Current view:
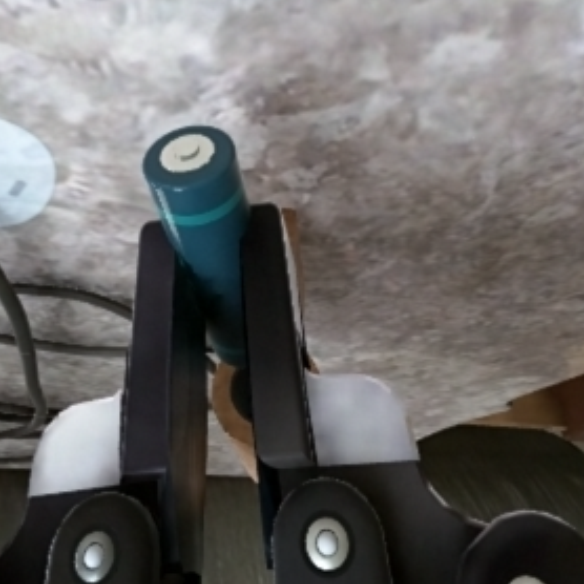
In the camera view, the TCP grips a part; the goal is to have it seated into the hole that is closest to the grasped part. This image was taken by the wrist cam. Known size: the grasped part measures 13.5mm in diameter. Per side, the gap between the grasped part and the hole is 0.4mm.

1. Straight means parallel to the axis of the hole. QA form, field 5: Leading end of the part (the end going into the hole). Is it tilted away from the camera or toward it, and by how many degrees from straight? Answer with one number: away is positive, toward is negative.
-7°

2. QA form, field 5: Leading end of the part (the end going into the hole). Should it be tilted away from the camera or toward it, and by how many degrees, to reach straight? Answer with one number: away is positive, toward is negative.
7°

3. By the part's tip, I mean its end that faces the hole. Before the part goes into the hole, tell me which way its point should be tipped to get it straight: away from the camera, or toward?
Away

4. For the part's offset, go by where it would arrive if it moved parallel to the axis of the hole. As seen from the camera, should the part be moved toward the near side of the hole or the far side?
near
